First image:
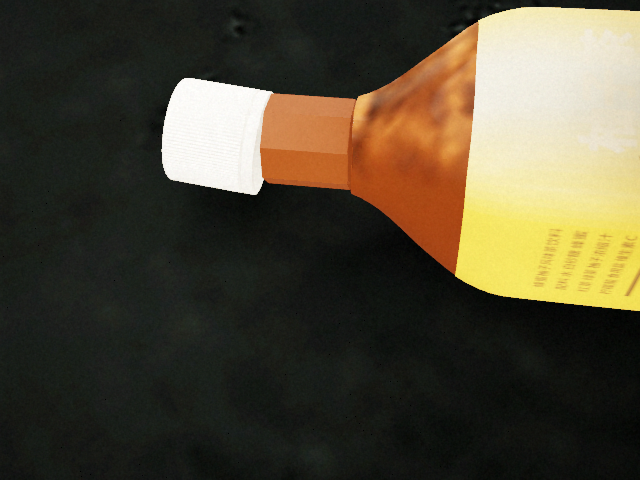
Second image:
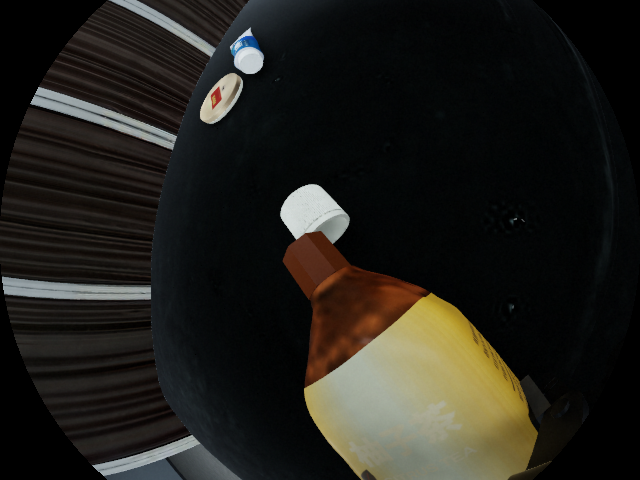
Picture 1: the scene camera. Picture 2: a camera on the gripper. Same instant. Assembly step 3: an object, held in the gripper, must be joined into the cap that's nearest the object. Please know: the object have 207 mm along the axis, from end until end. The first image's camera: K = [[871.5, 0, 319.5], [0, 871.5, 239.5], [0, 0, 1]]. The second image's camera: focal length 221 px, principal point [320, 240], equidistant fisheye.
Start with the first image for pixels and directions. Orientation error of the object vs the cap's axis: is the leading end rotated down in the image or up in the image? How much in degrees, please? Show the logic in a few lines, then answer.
Leading end at [269, 138]
50 mm back along its center line: [464, 153]
If it were straight, that would be at [461, 172]
The difference has a component of 19.0 px up in the image
At about 3.99 px/mm, that's 19.0 / 3.99 = 4.8 mm
Its tail end leans asin(4.8 / 50) = 6° that way, so its leading end points down in the image
=> Down, 6°
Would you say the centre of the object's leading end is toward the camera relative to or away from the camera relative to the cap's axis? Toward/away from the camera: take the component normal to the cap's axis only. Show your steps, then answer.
The first image: leading end at [269, 138], cap at [264, 143]
The second image: leading end at [304, 249], cap at [327, 234]
Let g be the gap along the axis, d the offset away from the first image's camera, and s the offset downward in the first image
s ≈ -1.6 mm
In the first image it looks 1.3 mm out along the axis: 0.99 g + 0.16 d = 1.3
In the second image it looks -12.4 mm across the axis (right is positive): 0.75 d - 0.66 s = -12.4
Solving: g = 4.2 mm, d = -17.9 mm
=> Toward
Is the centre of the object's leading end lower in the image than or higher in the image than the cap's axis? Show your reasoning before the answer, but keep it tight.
Leading end at [269, 138], cap at [264, 143]
Gap along the axis ≈ 4.2 mm
Pushed straight in, it lands at [253, 136]
Its miss has a component of 6.0 px up in the image
Scale that way ≈ 3.73 px/mm
Offset = 6.0 / 3.73 = 1.6 mm
=> Higher
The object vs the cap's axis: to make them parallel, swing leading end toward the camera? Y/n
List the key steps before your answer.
If it were straight, the object would be seen about 81° from end-on
It's seen about 78° from end-on
Its tail end leans 81 - 78 = 3° toward the camera, so its leading end points away from the camera
=> Yes
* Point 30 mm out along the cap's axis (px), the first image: [369, 162]
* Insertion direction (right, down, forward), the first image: [-0.98, -0.18, 0.08]
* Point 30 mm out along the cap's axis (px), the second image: [364, 279]
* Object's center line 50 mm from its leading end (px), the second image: [375, 339]
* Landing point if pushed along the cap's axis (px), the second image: [300, 243]
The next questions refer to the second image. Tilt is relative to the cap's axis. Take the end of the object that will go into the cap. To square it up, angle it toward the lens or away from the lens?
Toward the lens
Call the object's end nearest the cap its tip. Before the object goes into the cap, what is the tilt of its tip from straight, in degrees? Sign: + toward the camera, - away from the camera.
-6°
